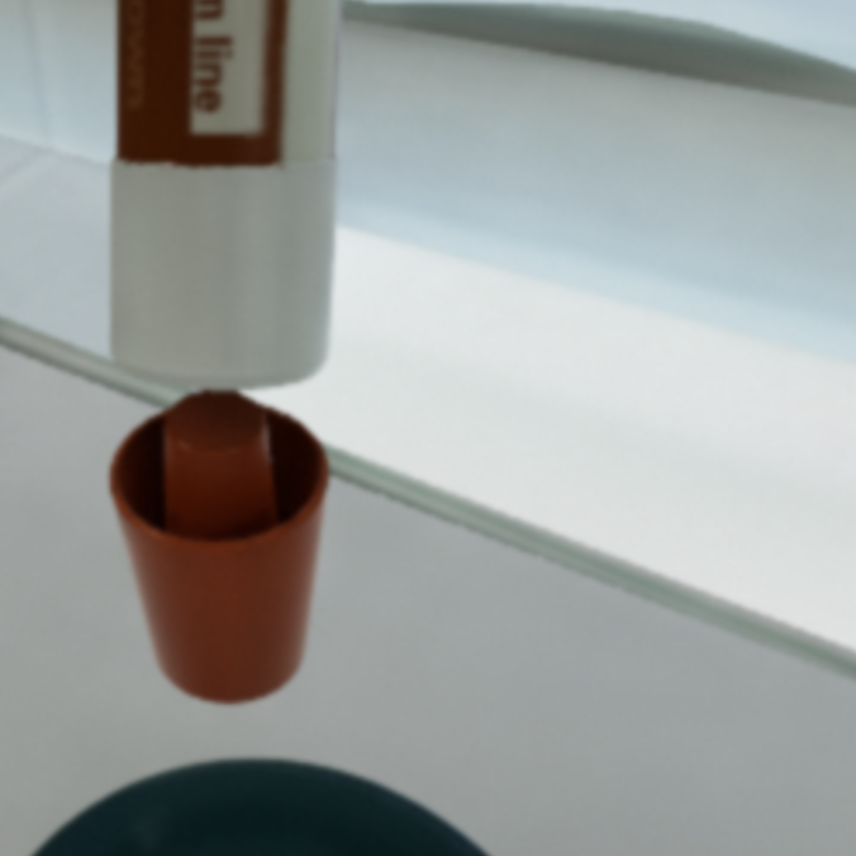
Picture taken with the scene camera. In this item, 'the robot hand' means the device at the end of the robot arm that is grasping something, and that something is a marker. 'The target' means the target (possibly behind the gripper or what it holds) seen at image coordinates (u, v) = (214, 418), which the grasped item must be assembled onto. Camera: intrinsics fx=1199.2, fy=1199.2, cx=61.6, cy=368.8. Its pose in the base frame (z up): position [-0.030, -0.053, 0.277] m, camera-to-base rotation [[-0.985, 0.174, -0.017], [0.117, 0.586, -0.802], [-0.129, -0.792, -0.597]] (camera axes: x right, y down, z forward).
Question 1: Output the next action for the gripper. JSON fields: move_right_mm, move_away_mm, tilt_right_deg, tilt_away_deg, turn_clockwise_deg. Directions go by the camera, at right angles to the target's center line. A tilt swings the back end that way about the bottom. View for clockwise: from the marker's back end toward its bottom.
{"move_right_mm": -0.6, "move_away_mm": -1.4, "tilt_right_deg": -5, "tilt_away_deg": -23, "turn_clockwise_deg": 0}
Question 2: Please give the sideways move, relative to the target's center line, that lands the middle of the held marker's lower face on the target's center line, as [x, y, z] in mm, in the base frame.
[0.9, 1.3, 0.0]
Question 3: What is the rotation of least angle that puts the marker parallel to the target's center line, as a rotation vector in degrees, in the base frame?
[-22, 9, 0]
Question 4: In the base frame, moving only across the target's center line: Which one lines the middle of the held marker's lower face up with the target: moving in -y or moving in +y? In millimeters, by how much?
+y, 1.3 mm
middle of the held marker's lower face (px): (218, 364)
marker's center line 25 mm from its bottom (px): (225, 48)
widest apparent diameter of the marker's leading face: 218 px
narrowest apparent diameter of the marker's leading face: 54 px
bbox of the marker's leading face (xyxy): [110, 339, 328, 393]
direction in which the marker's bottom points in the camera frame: [0.01, 0.97, 0.25]
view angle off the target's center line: 50°
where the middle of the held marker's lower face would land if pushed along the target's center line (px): (221, 407)
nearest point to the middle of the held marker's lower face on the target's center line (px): (211, 374)
